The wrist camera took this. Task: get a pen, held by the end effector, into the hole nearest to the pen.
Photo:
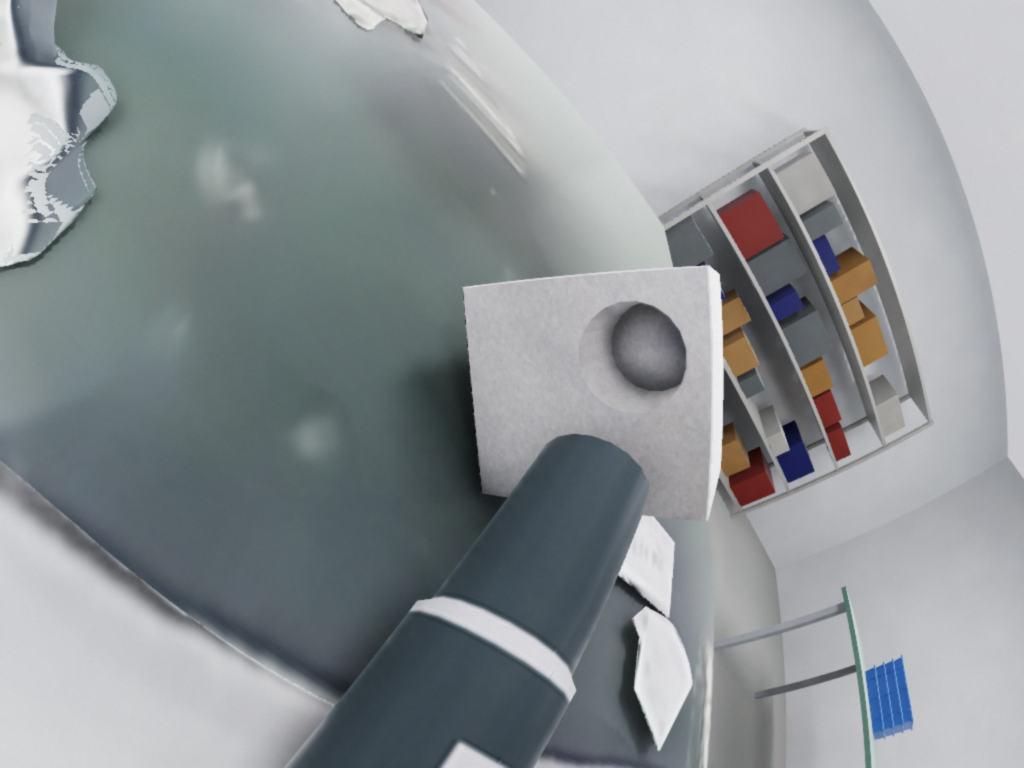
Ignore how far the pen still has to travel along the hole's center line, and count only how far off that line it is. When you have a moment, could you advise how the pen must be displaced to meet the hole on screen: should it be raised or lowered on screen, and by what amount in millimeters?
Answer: Raised, 17.1 mm
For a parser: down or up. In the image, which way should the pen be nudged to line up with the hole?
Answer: up
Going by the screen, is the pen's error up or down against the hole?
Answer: The error is down on the screen.
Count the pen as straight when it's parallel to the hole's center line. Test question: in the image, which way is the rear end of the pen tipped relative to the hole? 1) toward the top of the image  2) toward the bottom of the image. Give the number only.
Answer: 2
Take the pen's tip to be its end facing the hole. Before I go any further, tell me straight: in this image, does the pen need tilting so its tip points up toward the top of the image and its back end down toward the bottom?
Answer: No
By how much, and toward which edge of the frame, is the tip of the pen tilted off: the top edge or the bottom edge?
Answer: 23.0° toward the top edge
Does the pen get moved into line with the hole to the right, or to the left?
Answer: left
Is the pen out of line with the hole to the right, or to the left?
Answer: right
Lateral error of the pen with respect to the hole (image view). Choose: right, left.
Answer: Right
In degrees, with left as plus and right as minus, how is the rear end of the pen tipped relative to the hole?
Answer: +1.5°
